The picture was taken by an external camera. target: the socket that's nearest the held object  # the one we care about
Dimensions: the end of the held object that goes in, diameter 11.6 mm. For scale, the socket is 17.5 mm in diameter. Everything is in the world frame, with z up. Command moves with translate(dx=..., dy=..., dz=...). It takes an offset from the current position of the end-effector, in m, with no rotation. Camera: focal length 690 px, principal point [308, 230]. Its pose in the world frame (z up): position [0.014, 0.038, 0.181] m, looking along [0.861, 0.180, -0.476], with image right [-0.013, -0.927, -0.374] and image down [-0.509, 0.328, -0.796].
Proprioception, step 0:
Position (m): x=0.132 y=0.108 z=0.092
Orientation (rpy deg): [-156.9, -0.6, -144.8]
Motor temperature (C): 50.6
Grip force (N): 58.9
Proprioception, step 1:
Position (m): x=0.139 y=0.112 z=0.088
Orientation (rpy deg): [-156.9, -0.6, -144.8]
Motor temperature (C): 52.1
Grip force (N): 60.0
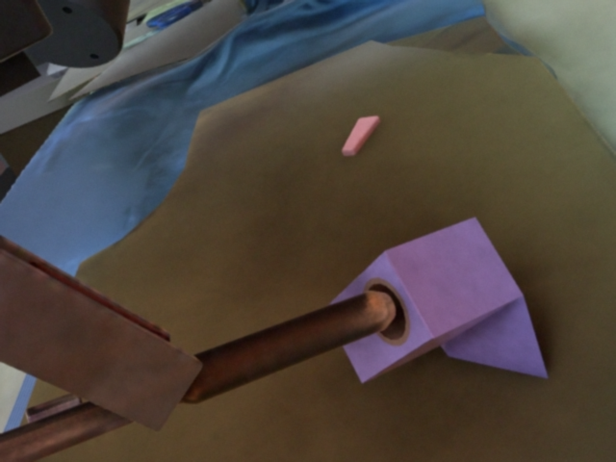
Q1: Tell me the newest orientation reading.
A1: [-156.9, -0.6, -144.8]
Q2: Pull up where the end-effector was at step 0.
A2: x=0.132 y=0.108 z=0.092
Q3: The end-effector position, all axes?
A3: x=0.139 y=0.112 z=0.088
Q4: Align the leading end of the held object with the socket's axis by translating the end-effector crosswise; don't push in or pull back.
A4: translate(dx=0.003, dy=0.004, dz=-0.005)
